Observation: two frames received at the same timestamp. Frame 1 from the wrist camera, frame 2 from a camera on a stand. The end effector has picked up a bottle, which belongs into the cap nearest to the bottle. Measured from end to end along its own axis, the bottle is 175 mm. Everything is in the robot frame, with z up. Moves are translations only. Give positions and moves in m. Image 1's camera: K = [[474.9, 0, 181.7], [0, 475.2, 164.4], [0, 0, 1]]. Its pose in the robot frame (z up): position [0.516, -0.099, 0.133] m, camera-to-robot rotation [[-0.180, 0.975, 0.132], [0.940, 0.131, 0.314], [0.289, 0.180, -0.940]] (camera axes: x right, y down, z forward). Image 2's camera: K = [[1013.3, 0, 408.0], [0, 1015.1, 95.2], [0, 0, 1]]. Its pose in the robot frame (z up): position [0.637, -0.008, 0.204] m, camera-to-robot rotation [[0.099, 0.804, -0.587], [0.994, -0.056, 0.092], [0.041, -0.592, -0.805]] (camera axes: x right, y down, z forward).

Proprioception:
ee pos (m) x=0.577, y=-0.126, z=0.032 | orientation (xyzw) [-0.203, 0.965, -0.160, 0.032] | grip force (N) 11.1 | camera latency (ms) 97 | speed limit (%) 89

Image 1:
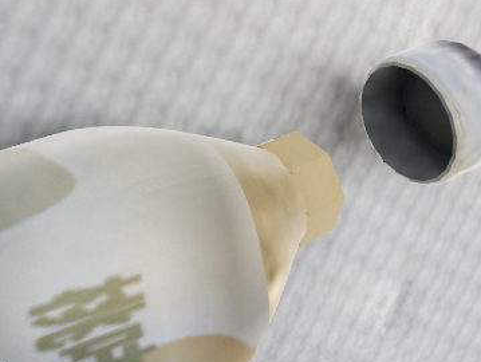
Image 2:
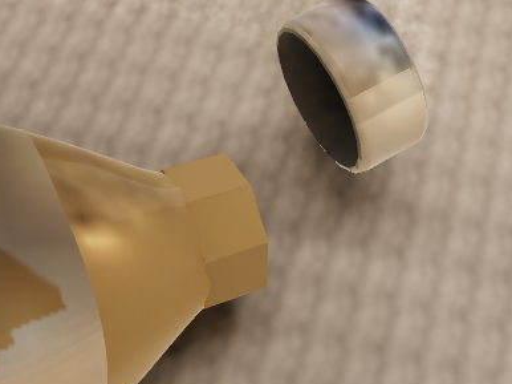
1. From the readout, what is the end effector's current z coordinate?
0.032 m
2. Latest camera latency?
97 ms
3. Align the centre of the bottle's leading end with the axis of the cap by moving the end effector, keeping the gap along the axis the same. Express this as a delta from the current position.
x=-0.008, y=-0.005, z=0.013
